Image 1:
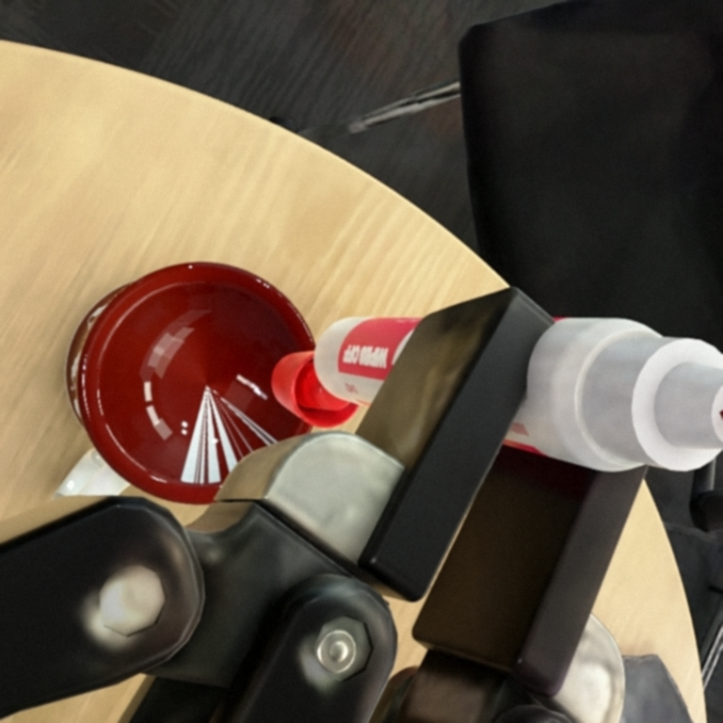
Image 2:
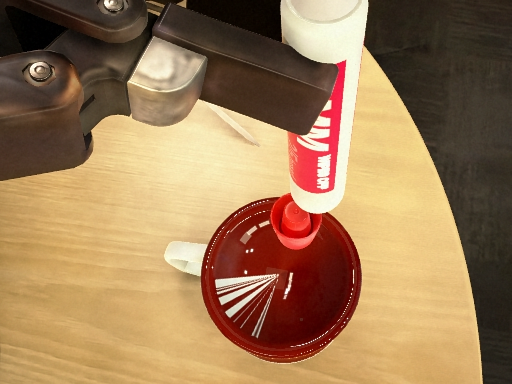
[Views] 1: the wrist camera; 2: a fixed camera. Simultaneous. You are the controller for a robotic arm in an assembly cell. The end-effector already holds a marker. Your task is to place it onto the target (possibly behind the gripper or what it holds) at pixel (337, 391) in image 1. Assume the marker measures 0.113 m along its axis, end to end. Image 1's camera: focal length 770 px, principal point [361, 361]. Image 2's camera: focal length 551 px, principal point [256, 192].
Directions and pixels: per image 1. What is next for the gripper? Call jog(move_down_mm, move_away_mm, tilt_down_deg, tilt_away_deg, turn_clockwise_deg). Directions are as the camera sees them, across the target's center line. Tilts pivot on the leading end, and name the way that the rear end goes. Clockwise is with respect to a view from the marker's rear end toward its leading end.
jog(7.7, 2.5, -1, 4, 0)
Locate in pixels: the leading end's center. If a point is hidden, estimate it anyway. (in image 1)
[352, 358]
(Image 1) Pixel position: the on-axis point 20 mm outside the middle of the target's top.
[372, 398]
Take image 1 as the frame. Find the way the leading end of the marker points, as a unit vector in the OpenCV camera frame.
[-0.33, -0.05, 0.94]
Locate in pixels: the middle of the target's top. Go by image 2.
[296, 211]
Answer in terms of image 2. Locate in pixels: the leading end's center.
[317, 189]
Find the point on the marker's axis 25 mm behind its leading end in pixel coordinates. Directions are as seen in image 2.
[318, 156]
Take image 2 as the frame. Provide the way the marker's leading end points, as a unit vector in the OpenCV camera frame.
[0.09, 0.39, 0.92]
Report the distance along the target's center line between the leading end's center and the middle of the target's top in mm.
12.1 mm
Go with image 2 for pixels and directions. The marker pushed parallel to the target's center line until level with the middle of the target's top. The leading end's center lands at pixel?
[315, 200]
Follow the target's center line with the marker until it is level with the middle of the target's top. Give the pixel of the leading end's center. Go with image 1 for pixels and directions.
[332, 356]
